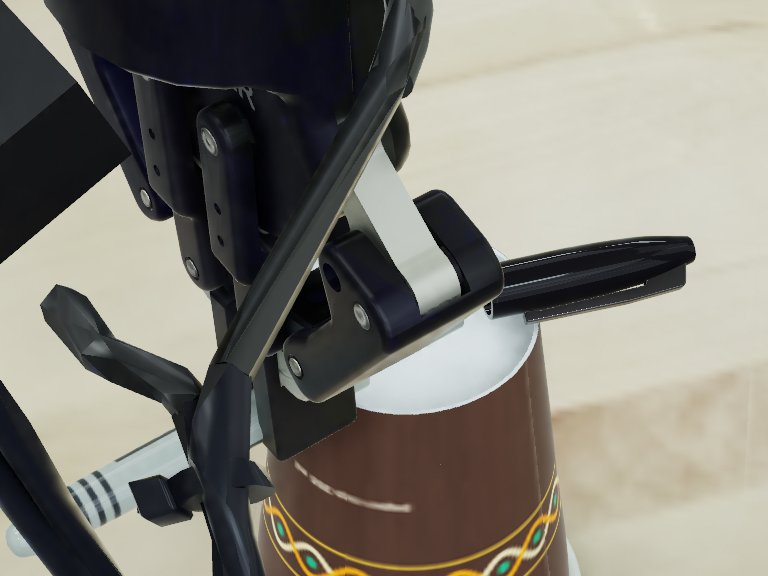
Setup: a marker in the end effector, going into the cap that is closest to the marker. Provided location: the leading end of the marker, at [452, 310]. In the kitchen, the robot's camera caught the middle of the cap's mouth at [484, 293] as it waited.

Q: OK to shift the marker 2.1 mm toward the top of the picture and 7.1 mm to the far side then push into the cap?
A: Not yet. Swing the marker's back end 15° toward the top of the picture and 11° to the far side, pivoting on its leading end. Then make that move, and push it straight in.
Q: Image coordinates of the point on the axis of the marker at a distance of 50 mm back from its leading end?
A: [266, 409]
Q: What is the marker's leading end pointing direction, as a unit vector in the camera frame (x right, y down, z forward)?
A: [0.83, -0.43, 0.35]
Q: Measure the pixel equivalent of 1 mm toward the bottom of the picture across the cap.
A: 4.3
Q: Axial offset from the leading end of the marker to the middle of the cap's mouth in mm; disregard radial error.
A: 9.7 mm
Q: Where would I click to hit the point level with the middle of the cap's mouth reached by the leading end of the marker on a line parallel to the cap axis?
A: [493, 301]
